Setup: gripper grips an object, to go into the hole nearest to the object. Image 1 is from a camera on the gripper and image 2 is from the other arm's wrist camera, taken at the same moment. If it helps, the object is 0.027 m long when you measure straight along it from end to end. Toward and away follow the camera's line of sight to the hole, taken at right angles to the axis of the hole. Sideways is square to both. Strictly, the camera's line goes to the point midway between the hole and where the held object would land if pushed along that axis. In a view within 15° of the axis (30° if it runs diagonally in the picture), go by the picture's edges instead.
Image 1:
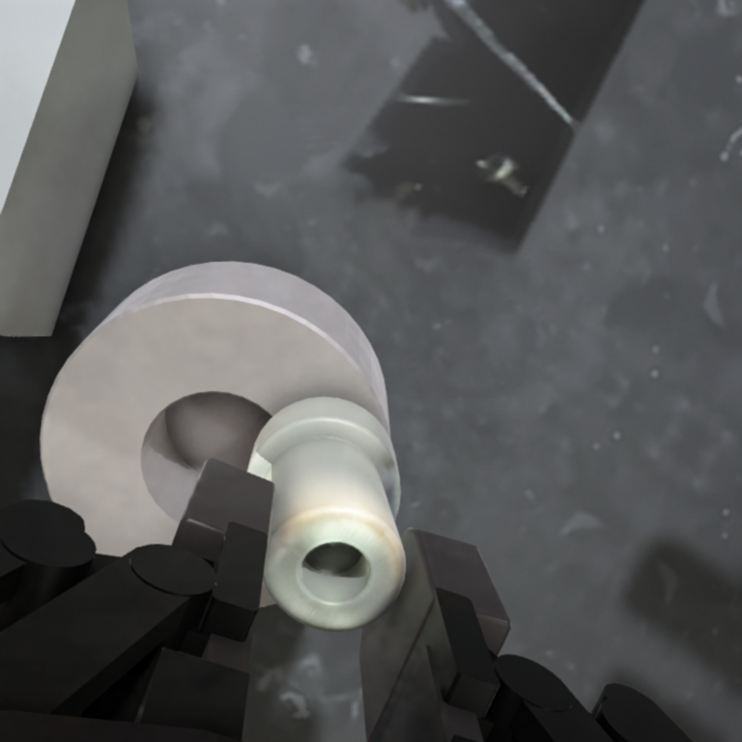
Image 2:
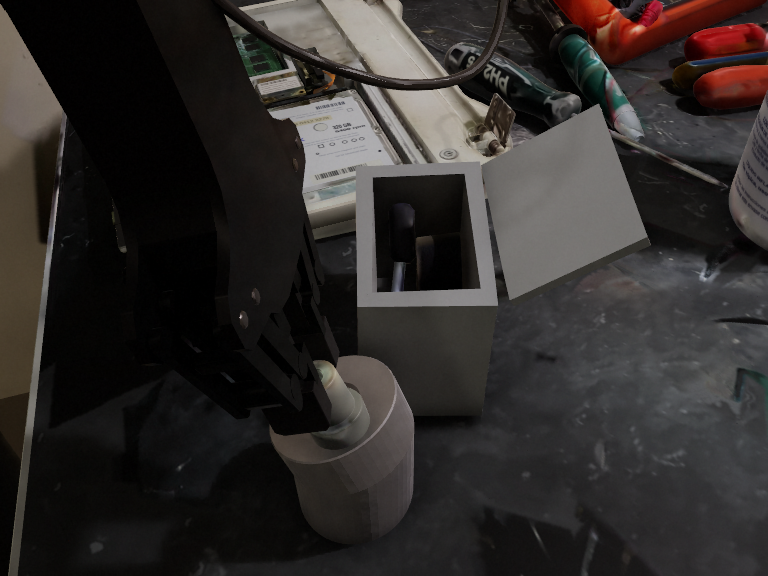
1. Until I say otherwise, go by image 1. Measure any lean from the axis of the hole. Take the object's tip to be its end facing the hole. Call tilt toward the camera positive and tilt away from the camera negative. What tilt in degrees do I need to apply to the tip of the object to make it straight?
+6°

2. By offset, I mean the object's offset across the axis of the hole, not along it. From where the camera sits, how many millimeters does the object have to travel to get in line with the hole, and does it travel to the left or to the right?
15 mm, to the left

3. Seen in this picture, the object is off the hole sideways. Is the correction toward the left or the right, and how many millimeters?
Toward the left, 15 mm

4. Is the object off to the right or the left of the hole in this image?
The right

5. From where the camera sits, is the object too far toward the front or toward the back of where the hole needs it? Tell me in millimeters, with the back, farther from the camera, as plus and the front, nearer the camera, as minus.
-4 mm

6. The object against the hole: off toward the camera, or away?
toward the camera

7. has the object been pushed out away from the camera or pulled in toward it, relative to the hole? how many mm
pulled in toward the camera, 4 mm
